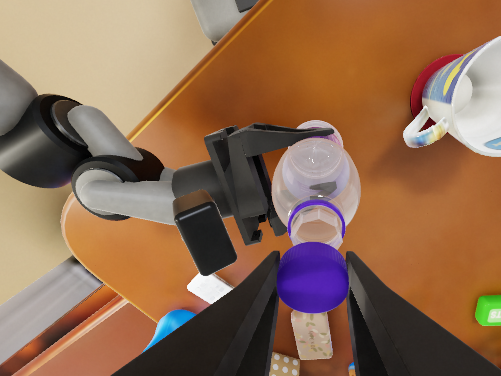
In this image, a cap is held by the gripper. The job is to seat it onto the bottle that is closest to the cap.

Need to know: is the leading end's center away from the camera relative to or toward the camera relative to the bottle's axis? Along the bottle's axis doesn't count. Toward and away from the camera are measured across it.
Away

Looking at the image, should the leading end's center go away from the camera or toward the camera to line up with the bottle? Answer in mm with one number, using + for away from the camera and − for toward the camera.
-8

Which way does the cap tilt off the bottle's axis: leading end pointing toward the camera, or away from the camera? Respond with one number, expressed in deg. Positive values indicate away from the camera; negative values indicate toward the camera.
-3

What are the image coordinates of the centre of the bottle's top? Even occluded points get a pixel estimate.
[316, 239]

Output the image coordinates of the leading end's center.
[312, 269]

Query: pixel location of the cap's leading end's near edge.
[312, 241]

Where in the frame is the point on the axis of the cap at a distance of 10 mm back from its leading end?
[312, 286]

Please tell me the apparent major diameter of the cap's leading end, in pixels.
68 px

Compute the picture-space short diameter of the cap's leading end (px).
53 px

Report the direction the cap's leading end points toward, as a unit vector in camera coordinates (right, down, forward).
[0.02, -0.42, 0.91]

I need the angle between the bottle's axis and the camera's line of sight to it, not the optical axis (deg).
33°

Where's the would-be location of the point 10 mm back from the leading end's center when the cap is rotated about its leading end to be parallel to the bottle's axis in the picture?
[312, 285]

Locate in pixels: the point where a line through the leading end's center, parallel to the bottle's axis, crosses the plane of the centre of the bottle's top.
[312, 254]

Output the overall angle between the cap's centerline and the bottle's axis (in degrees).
3°
